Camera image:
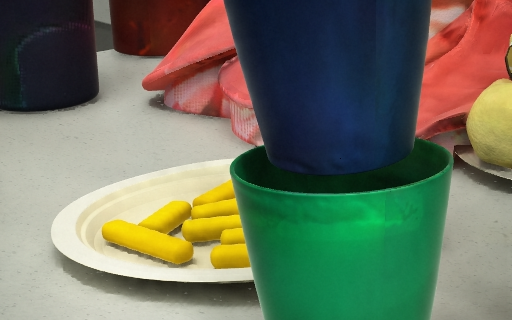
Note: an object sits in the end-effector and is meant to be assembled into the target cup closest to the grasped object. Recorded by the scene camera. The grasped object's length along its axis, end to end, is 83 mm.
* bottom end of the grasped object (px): [340, 151]
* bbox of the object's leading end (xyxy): [267, 128, 414, 176]
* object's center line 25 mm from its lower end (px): [335, 83]
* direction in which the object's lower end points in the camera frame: [0.09, 0.94, 0.32]
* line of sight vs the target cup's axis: 74.0 degrees
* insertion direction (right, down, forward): [0.06, 0.96, 0.27]
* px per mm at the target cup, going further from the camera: 0.8
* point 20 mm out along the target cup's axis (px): [338, 106]
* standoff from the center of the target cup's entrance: 3.6 mm
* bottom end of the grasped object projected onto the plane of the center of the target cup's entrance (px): [341, 161]
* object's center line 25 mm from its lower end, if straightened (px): [337, 82]
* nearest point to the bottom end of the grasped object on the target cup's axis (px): [340, 151]

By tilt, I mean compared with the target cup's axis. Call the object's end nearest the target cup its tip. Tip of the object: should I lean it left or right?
Left.

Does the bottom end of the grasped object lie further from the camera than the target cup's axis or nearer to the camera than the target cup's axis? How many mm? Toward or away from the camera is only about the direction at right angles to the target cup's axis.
nearer, 0.3 mm

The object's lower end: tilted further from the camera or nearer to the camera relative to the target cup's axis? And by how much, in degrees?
further, 2.9 degrees

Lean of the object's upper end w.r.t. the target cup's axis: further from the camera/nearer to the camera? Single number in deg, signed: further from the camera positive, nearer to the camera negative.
-2.9
